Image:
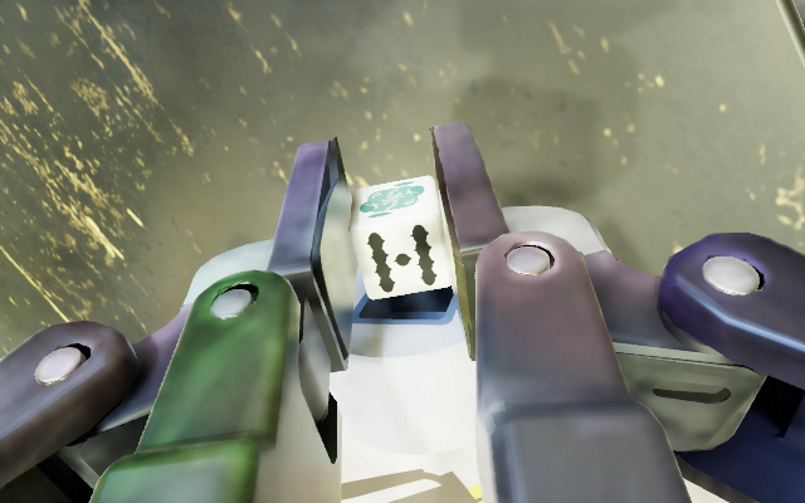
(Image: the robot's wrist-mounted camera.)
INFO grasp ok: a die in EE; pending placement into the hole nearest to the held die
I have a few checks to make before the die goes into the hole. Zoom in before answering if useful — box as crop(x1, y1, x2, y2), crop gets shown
crop(320, 150, 500, 330)
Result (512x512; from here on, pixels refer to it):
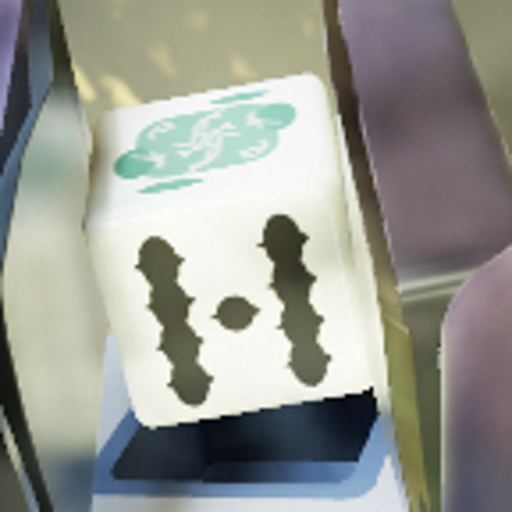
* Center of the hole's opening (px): (260, 413)
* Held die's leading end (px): (254, 347)
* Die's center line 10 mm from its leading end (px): (227, 220)
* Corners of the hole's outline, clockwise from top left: (187, 354), (405, 351), (348, 484), (103, 480)
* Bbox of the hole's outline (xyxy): [103, 351, 405, 484]
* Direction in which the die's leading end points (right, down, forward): [0.18, 0.83, 0.52]
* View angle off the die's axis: 56°
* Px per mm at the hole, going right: 14.3
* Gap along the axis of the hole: 5.2 mm
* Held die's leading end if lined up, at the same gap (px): (247, 347)
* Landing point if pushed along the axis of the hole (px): (268, 413)
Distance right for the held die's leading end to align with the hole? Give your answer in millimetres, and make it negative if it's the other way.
-0.5
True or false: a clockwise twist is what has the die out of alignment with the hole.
False
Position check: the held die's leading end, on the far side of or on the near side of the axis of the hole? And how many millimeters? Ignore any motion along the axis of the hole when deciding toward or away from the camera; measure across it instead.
Near side, 0.2 mm
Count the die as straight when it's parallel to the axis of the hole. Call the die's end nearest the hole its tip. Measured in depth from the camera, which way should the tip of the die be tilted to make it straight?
Toward the camera
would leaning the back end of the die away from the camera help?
yes
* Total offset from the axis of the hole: 0.6 mm
